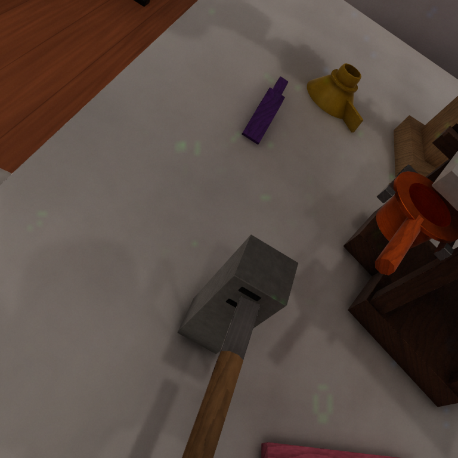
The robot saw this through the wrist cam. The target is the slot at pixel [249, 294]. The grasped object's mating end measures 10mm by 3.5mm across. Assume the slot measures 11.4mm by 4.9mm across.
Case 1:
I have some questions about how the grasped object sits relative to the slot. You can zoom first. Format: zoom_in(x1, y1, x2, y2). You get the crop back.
zoom_in(200, 250, 320, 370)
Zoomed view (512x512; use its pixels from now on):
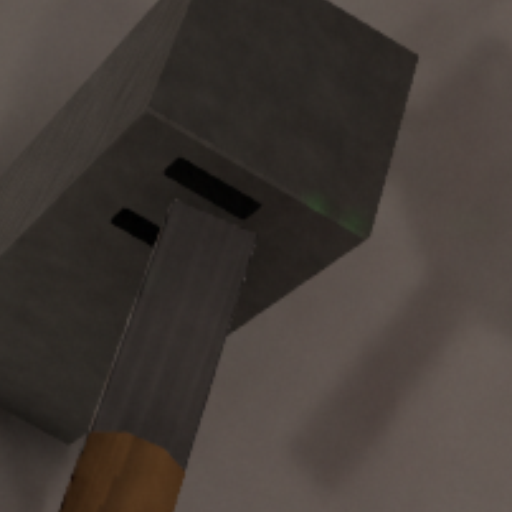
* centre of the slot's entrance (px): (211, 188)
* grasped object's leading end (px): (212, 222)
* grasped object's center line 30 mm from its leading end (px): (127, 476)
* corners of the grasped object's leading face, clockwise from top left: (173, 197), (259, 233), (250, 247), (166, 212)
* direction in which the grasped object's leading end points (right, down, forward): [0.31, -0.69, 0.65]
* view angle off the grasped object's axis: 58°
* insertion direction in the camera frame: [0.32, -0.69, 0.65]
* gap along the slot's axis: 0.8 cm
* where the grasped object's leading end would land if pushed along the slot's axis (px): (232, 165)
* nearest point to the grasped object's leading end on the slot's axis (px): (191, 245)
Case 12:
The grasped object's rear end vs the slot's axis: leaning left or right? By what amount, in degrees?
right, 1°
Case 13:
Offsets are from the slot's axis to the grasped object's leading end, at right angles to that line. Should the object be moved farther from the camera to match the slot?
Yes
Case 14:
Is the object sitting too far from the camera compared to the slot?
No
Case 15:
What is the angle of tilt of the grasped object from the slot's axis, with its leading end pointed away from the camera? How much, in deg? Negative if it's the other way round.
0
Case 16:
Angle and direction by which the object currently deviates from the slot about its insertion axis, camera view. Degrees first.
12° counterclockwise
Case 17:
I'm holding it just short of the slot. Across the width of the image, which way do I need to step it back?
To the left.
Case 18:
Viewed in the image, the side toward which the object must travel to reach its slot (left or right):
Left
